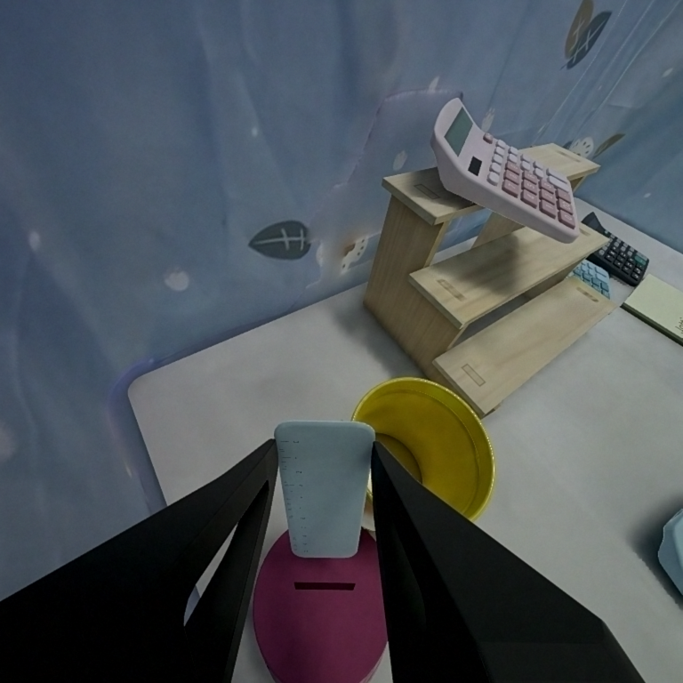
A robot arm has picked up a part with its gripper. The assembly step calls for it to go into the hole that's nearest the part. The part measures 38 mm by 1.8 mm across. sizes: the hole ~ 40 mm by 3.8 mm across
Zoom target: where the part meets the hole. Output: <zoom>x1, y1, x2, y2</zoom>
<zoom>230, 350, 500, 620</zoom>
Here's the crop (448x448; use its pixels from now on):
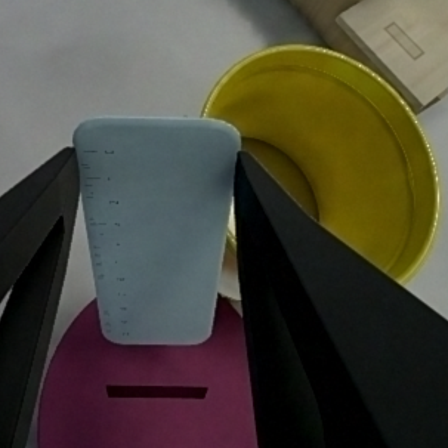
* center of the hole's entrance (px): [156, 392]
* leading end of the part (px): [156, 343]
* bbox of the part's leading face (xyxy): [113, 339, 198, 346]
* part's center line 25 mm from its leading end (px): [156, 312]
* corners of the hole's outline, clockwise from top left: [105, 385], [207, 386], [207, 399], [104, 397]
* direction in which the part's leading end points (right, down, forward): [-0.03, 0.83, 0.56]
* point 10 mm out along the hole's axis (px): [156, 381]
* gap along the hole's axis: 33.1 mm
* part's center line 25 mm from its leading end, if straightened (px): [155, 308]
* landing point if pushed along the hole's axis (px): [157, 382]
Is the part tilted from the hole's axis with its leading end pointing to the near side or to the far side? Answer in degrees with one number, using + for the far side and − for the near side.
+3
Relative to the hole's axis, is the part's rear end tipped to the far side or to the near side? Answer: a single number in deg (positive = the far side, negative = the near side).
-3
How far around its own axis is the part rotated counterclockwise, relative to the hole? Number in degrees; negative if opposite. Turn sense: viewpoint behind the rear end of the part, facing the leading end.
+1
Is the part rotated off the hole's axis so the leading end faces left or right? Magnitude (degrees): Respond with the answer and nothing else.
1 degree left
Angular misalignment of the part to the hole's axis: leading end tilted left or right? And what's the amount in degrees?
1 degree left
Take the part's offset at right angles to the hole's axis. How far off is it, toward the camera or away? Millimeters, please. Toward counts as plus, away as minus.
-3.0 mm
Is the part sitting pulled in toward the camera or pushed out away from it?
Pushed out away from the camera, 3.0 mm.
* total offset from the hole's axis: 3.0 mm
